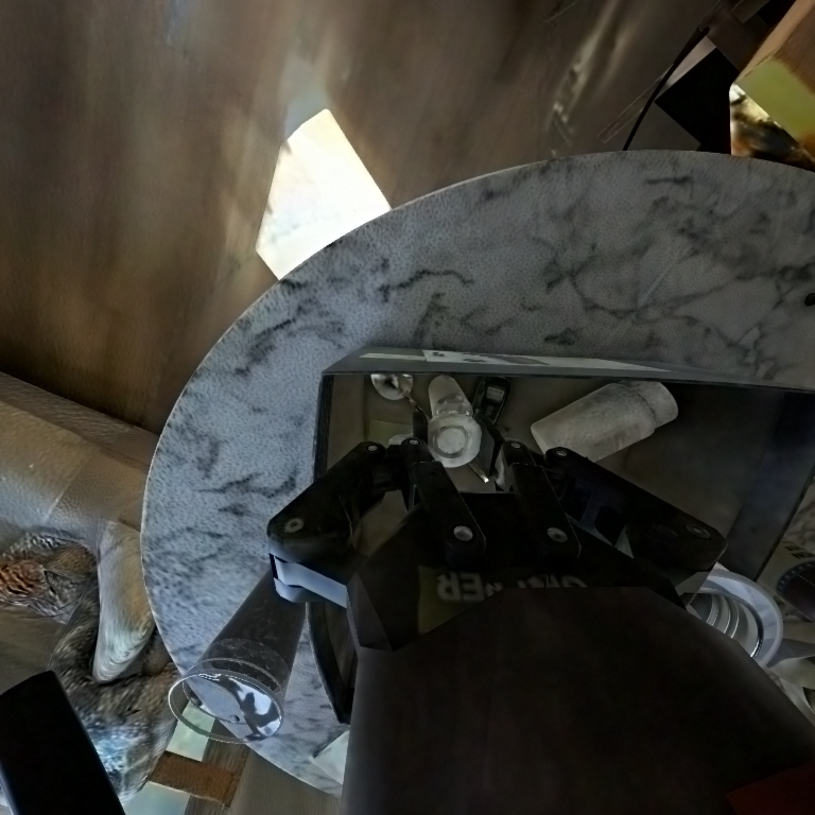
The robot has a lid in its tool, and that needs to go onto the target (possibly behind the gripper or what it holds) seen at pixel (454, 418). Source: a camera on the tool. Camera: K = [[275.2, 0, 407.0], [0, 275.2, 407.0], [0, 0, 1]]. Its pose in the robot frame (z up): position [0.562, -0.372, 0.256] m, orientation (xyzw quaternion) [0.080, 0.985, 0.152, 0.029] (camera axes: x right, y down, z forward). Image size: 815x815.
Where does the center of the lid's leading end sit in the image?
(448, 431)
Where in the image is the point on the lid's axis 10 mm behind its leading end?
(451, 439)
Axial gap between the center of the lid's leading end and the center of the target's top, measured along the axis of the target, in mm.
16.6 mm
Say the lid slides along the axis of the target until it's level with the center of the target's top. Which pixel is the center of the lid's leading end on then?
(446, 422)
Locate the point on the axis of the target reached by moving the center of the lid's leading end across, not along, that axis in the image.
(457, 428)
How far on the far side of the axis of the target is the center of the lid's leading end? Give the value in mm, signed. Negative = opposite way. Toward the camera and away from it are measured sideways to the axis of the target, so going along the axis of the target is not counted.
0.6
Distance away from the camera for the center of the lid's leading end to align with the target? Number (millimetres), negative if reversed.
-0.6
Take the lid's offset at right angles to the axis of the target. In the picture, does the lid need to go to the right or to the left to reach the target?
It needs to go to the right.
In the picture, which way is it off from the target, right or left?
left
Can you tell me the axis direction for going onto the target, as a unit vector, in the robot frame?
[0.00, 0.00, -1.00]
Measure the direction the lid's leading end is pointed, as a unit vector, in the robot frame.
[0.03, -0.08, -1.00]
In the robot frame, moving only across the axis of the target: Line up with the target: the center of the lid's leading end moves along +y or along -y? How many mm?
1.6 mm -y
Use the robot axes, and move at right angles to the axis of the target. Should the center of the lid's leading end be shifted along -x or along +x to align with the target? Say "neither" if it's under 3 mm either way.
-x
